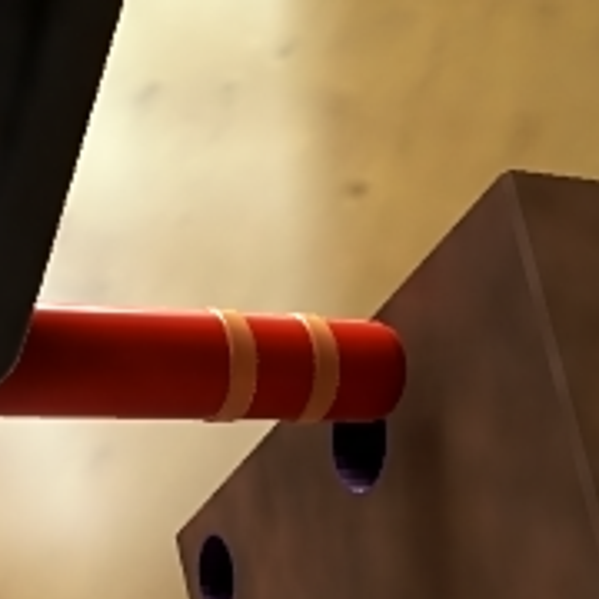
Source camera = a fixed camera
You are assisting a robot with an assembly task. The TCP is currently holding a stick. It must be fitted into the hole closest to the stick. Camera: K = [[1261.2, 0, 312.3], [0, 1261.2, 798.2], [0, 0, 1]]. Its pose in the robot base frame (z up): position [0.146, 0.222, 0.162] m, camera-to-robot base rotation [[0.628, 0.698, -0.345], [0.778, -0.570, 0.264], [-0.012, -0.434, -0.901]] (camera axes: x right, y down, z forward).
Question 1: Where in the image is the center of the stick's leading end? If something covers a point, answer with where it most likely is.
(386, 372)

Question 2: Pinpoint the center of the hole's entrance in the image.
(358, 440)

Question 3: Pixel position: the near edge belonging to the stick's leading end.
(415, 372)

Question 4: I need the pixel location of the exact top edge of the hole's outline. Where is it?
(359, 386)

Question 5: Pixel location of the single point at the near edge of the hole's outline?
(386, 441)

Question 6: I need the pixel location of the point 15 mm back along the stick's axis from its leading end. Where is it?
(214, 366)

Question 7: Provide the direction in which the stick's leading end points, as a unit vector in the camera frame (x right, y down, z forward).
[0.84, -0.15, 0.52]

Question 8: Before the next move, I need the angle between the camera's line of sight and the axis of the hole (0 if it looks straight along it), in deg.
58

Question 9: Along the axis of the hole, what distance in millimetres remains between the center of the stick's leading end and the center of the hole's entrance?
2.0 mm

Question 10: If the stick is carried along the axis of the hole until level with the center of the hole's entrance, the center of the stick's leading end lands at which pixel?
(408, 373)

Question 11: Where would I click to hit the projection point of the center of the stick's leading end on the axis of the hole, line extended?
(338, 440)

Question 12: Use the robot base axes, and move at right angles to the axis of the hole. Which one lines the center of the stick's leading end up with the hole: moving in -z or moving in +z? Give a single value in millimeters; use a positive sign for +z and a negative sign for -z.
-8.0

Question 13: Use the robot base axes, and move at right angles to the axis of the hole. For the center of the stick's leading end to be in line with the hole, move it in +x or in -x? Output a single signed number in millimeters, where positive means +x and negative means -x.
-2.7

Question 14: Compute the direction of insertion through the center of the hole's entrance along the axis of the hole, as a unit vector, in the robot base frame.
[0.28, 0.88, -0.38]

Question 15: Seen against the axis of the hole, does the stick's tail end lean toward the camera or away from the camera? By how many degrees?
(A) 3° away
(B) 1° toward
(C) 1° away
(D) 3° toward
D

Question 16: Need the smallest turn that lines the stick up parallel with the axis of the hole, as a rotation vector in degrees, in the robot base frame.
[2, -1, -2]

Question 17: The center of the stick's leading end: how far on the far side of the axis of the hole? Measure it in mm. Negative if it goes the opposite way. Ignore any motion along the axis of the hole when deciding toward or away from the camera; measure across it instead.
-7.1

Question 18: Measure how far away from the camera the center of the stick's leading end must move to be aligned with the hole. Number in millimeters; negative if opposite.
+7.1
